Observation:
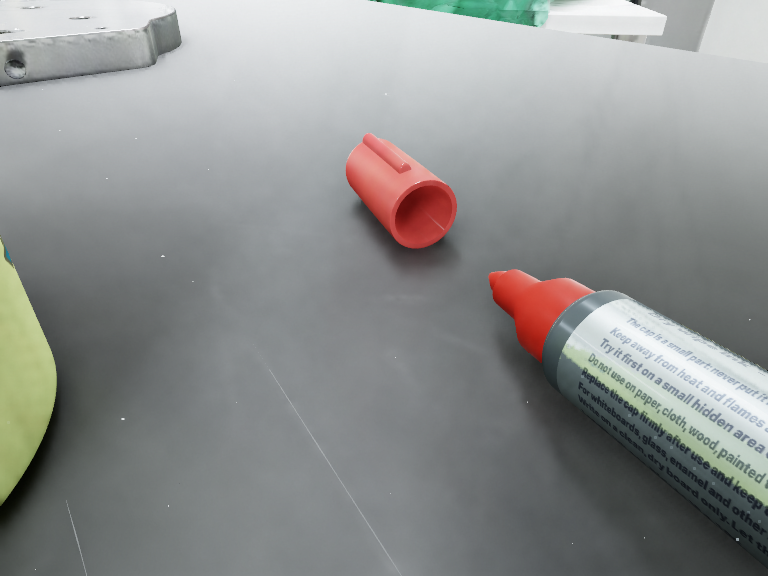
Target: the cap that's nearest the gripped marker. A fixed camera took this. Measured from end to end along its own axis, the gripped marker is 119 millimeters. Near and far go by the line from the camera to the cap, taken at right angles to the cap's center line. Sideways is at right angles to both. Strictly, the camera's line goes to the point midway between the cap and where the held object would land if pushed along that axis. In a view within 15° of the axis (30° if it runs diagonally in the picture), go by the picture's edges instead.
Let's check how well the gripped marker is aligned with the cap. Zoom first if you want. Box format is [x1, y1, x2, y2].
[330, 90, 610, 370]
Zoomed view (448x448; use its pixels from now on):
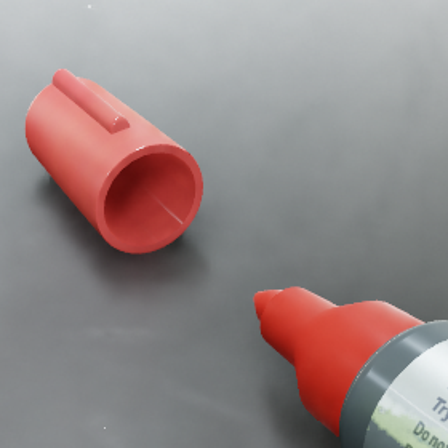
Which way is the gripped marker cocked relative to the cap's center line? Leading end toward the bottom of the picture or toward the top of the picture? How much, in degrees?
Down, 6°
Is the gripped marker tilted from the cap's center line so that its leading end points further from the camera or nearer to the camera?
Further
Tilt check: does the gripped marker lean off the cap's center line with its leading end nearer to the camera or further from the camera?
Further
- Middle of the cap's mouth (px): [150, 201]
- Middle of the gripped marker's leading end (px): [257, 296]
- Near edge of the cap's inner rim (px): [120, 172]
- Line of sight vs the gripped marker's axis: 42°
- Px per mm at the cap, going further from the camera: 5.3
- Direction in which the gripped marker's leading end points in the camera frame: [-0.39, -0.40, 0.83]
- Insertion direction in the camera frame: [-0.38, -0.52, 0.76]
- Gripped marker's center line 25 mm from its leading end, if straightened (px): [390, 421]
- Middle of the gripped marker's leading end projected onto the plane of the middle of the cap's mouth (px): [152, 197]
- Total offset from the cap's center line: 0.6 mm
